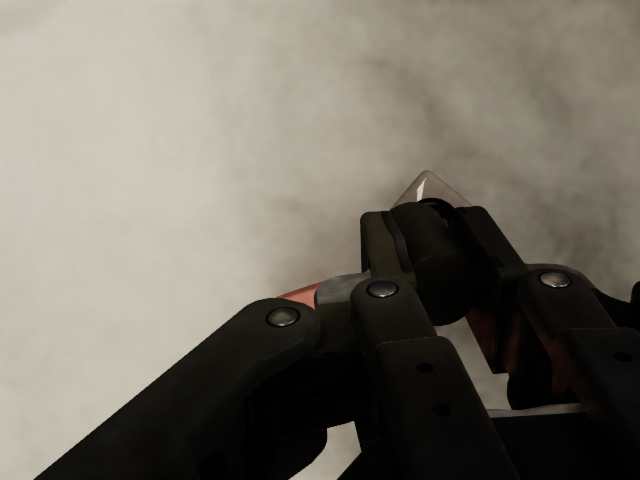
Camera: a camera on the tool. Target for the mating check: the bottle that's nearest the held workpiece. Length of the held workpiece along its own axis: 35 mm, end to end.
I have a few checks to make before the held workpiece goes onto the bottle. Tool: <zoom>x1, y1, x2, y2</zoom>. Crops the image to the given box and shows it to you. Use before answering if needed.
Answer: <zoom>320, 120, 520, 320</zoom>
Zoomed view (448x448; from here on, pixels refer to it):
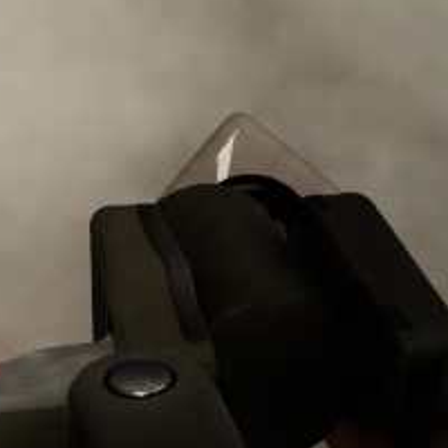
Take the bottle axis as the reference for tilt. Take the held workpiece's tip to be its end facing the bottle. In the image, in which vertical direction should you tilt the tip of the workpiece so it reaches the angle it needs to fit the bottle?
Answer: Down
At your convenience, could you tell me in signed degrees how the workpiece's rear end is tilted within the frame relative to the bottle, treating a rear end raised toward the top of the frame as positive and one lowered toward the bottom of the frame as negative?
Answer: -20°
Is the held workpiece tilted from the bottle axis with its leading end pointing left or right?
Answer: left
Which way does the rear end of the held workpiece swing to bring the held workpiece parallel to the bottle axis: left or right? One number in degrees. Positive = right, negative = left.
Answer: -9
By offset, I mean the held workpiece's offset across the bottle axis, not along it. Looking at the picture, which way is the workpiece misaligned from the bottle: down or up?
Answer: Down
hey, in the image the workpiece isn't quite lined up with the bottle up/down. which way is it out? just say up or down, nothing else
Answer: down
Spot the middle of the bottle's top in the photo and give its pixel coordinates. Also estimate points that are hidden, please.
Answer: [263, 239]
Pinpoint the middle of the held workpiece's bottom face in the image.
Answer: [203, 254]
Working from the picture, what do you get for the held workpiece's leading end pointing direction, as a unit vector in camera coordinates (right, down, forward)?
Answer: [-0.06, -0.35, 0.94]
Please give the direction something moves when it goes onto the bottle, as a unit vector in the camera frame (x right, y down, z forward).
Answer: [0.10, -0.01, 0.99]
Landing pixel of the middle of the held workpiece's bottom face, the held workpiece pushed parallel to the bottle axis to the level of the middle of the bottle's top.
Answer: [201, 254]
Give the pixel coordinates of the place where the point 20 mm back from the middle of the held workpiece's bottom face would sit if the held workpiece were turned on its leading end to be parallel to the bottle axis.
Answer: [207, 255]
